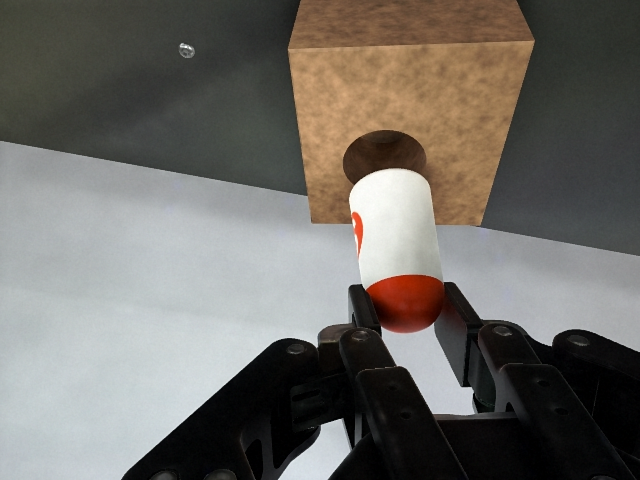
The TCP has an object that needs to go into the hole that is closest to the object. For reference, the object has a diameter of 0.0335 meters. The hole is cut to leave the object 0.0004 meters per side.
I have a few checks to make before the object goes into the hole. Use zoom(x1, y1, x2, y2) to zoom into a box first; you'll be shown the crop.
zoom(180, 30, 540, 390)
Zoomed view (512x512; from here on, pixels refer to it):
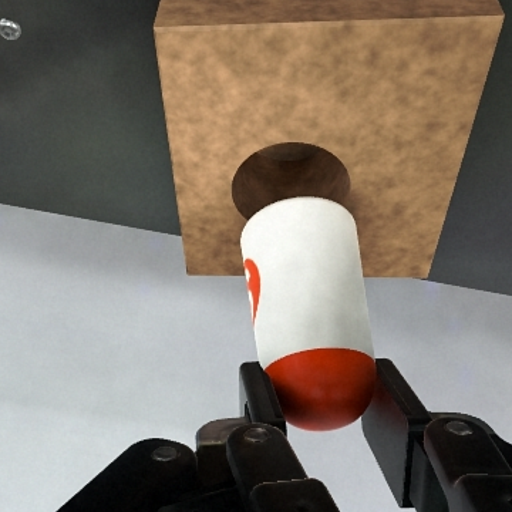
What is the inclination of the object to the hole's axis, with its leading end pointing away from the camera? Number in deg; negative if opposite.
-9
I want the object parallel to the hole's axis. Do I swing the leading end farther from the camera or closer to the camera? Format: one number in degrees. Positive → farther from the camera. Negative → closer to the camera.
9
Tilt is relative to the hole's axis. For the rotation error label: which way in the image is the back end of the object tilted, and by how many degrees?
Right, 6°
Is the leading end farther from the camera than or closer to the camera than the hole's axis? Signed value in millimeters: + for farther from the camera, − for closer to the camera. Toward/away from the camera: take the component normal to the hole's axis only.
9.0
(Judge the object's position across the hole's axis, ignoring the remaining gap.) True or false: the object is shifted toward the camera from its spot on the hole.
False
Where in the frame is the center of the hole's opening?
(290, 191)
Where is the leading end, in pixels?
(296, 229)
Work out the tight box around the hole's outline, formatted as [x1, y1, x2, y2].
[231, 142, 350, 233]
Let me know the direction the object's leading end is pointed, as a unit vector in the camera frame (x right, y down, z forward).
[-0.04, -0.85, 0.52]
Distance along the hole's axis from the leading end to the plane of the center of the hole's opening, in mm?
6.8 mm
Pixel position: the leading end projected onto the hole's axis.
(290, 206)
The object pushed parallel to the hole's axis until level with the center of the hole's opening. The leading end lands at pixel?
(296, 214)
